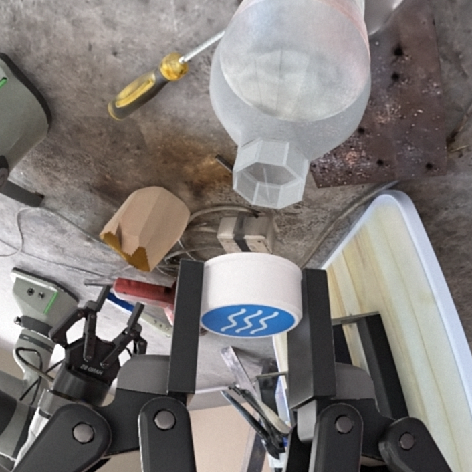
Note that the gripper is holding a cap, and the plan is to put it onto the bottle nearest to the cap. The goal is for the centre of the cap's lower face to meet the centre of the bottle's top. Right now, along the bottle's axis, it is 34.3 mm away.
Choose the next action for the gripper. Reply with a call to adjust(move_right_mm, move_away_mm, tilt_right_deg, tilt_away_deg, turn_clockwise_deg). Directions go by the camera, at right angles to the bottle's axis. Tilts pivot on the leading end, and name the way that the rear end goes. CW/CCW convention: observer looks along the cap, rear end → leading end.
adjust(-0.4, -3.2, -11, 1, 0)
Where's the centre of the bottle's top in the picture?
[267, 185]
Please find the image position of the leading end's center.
[248, 278]
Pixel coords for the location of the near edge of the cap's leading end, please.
[254, 252]
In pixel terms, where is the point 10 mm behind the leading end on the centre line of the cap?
[248, 309]
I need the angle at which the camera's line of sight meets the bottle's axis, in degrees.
51 degrees
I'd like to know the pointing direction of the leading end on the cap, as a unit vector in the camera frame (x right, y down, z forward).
[0.03, -0.76, 0.65]
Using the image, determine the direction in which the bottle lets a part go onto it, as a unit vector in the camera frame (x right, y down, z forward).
[0.21, -0.75, 0.63]
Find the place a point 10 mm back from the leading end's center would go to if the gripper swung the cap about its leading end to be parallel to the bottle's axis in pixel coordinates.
[242, 308]
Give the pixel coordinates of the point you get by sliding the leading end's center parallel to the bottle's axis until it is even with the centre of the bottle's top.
[267, 191]
